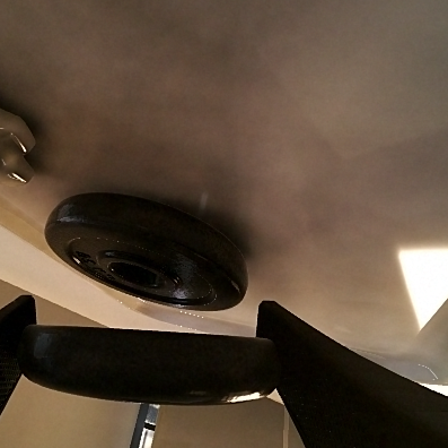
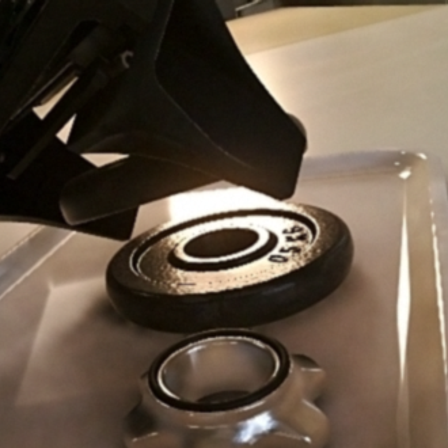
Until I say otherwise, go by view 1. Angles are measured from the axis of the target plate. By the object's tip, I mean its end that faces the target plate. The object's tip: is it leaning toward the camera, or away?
toward
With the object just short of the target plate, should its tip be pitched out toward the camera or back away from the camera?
Back away from the camera
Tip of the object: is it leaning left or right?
Left.
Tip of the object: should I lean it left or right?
Right.
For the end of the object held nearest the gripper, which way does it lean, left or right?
right
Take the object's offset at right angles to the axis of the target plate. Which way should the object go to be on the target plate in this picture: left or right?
left
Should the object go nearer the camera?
No
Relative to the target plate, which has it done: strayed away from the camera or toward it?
toward
